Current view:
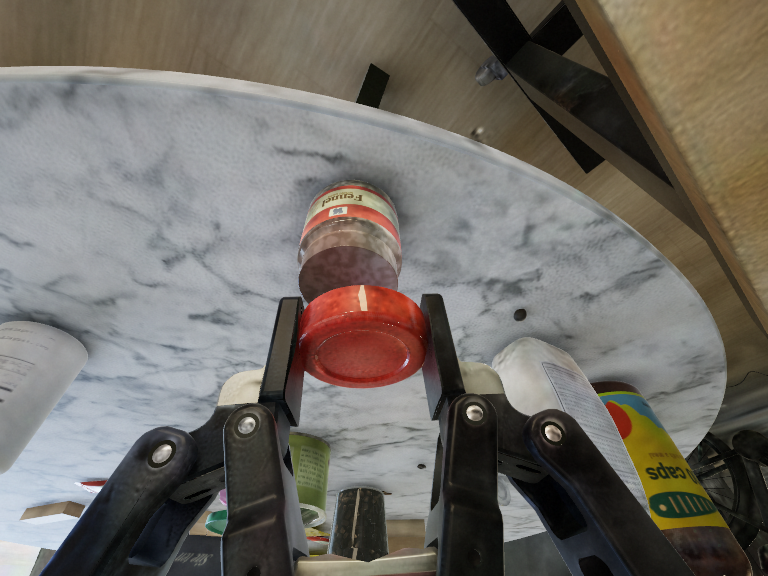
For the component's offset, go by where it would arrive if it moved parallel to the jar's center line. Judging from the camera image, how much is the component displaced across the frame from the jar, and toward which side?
6.0 mm toward the right
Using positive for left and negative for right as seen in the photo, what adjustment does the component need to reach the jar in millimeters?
+6.0 mm
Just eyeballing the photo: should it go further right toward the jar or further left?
It should go further left.
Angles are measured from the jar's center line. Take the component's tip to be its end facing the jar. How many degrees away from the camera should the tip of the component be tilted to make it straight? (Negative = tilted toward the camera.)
3°
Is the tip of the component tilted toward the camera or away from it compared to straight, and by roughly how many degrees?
Toward the camera, 3°
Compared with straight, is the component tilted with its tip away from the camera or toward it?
It's tilted with its tip toward the camera.
